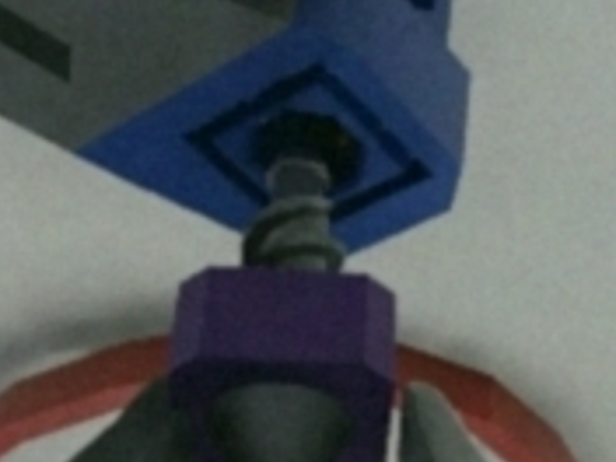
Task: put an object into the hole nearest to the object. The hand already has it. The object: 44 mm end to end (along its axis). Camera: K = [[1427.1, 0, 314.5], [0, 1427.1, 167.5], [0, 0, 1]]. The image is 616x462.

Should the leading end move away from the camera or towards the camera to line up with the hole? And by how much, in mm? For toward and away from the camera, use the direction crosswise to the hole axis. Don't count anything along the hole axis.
0.6 mm towards
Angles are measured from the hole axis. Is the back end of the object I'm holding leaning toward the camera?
No.
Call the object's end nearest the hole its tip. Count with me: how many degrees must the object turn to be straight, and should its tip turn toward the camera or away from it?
2 degrees, away from the camera.
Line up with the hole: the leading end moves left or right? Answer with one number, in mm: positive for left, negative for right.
-0.5
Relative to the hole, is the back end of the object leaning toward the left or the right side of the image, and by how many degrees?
Toward the right side, 5 degrees
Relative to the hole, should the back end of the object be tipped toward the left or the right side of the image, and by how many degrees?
Toward the left side, 5 degrees
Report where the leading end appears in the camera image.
(299, 161)
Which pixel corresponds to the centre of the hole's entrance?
(305, 156)
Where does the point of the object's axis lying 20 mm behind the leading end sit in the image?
(289, 306)
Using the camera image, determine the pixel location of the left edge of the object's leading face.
(271, 158)
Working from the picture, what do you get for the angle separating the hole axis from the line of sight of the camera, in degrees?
45
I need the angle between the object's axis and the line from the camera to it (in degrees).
47
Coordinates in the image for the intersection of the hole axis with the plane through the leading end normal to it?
(304, 159)
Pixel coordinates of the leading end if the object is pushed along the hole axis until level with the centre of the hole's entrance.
(300, 159)
